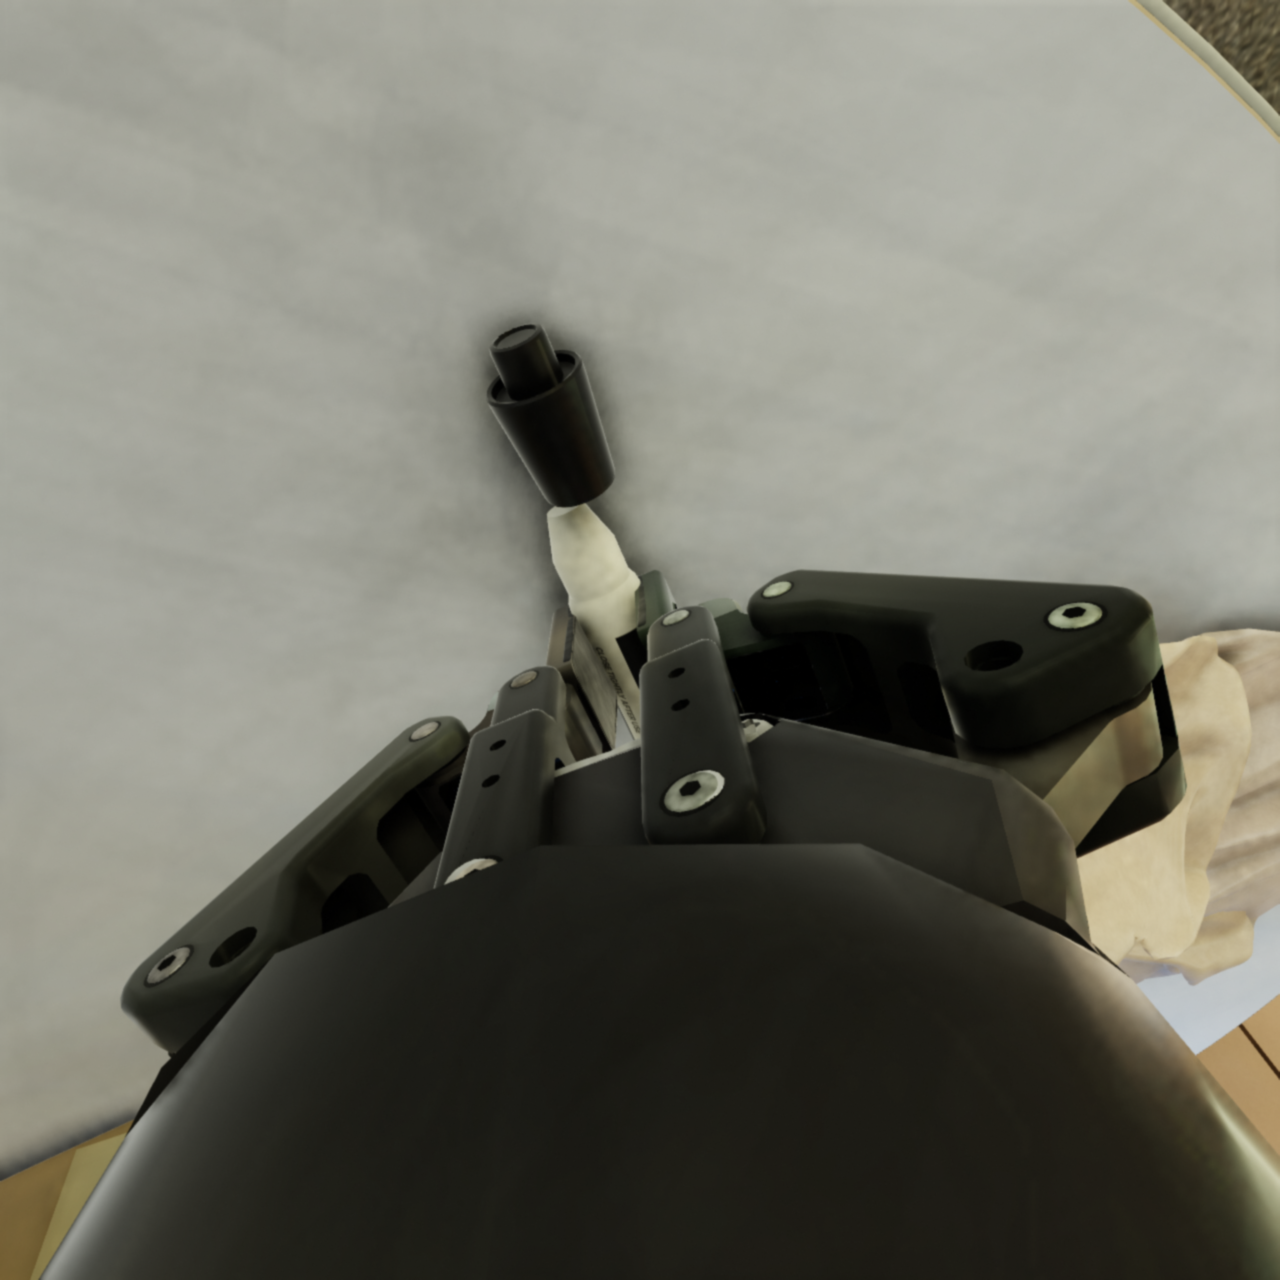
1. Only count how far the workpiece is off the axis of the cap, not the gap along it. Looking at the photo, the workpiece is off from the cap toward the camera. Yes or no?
No
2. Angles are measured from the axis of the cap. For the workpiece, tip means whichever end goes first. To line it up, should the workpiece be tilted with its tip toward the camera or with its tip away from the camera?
Tilt it 13° with its tip toward the camera.
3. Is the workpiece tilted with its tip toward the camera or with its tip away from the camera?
It's tilted 13° with its tip away from the camera.
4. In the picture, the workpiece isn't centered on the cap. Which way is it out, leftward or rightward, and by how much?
Leftward, 4.9 mm
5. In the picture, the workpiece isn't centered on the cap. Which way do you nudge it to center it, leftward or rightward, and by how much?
Rightward, 4.9 mm
